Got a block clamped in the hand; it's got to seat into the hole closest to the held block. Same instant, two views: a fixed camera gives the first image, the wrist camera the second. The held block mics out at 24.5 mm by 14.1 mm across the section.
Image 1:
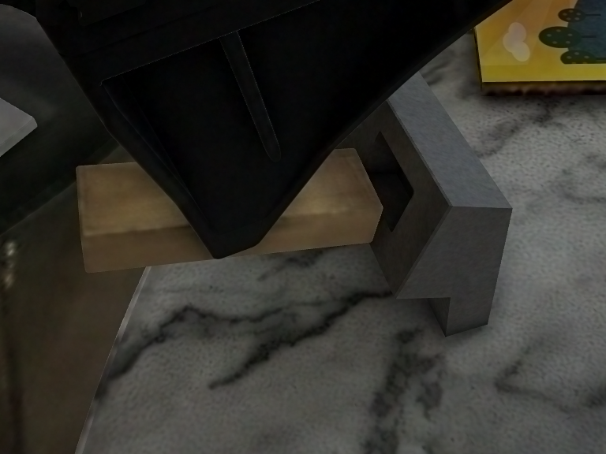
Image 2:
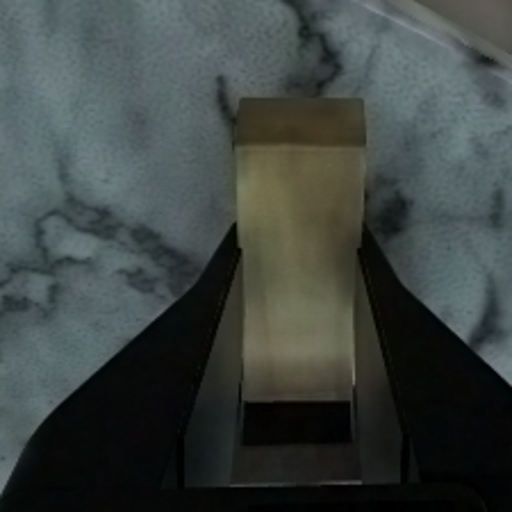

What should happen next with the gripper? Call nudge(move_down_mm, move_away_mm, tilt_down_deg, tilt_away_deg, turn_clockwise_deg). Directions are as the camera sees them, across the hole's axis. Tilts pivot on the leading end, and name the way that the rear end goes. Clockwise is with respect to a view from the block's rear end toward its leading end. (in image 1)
nudge(-4.1, -4.2, -7, -7, -1)

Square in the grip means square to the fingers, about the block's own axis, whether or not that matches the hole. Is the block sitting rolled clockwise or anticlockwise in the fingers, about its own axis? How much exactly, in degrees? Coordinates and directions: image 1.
Clockwise, 1°
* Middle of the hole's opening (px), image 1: [385, 180]
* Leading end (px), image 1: [364, 194]
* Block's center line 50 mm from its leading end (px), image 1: [184, 209]
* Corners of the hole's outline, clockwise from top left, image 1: [379, 129], [414, 191], [391, 233], [360, 171]
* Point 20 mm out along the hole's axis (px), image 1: [320, 177]
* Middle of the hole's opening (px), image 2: [297, 409]
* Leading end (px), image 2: [299, 374]
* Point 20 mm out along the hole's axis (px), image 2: [296, 366]
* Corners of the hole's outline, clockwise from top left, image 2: [242, 377], [352, 374], [354, 442], [238, 446]
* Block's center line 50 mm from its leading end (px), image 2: [300, 217]
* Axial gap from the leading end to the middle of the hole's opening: 0.4 cm
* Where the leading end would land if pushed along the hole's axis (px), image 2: [299, 383]
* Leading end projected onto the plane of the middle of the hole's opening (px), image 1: [377, 194]
